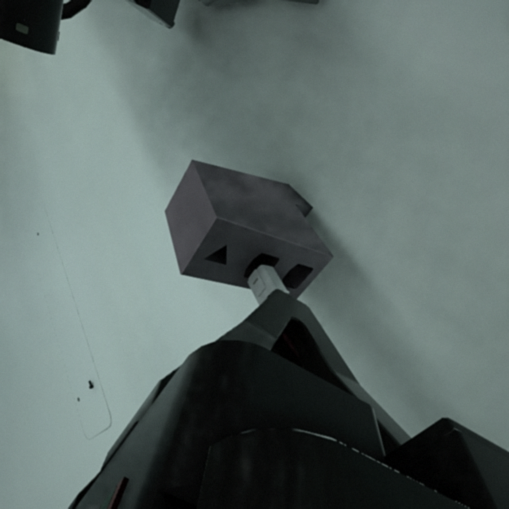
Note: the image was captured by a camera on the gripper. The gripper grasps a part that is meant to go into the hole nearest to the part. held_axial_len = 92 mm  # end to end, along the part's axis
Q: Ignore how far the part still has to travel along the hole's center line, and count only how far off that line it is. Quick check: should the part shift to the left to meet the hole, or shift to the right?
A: It should shift to the right.
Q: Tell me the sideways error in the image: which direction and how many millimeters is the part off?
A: Left, 1.8 mm
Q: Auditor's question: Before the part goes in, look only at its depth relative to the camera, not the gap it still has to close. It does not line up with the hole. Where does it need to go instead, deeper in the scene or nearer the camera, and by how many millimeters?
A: Nearer the camera, 1.3 mm
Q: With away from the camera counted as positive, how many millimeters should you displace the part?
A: -1.3 mm
